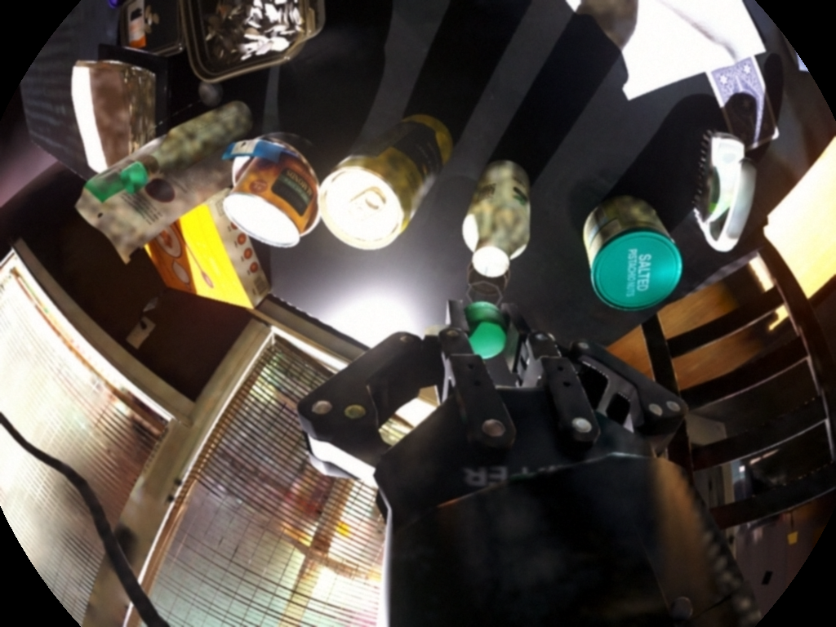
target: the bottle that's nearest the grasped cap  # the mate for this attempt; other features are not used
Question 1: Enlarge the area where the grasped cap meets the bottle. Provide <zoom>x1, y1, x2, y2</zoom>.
<zoom>440, 260, 540, 360</zoom>
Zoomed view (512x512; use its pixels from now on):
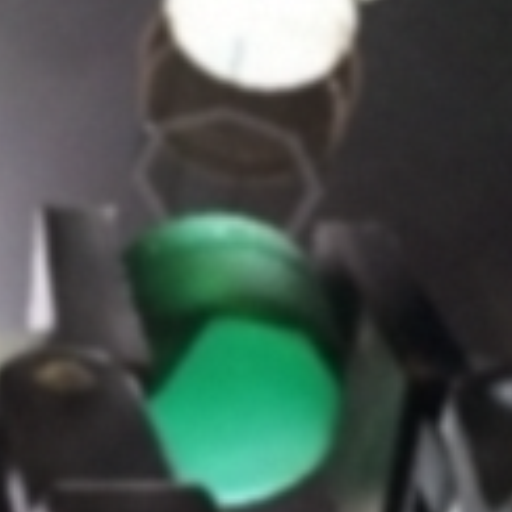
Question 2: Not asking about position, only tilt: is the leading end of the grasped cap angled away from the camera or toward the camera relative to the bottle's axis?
away
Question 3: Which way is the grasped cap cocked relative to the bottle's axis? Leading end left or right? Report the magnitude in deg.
left, 13 degrees
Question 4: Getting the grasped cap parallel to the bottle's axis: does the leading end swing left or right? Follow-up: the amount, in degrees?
right, 13 degrees
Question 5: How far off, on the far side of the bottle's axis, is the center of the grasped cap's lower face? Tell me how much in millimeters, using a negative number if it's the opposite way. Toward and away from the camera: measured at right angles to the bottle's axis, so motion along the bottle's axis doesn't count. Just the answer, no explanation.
+11
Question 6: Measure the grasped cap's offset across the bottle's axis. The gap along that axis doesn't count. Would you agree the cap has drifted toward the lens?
No
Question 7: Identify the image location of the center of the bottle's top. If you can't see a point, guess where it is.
(225, 181)
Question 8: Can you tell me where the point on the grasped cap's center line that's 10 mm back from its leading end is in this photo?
(218, 368)
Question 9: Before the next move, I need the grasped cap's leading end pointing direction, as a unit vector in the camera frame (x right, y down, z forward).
[0.04, -0.51, 0.86]
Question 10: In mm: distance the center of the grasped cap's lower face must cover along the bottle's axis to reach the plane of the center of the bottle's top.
10 mm
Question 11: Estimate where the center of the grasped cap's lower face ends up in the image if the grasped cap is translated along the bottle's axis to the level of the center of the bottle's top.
(219, 252)
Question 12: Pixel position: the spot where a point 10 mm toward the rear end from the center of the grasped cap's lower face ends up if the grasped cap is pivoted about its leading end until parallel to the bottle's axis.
(191, 386)
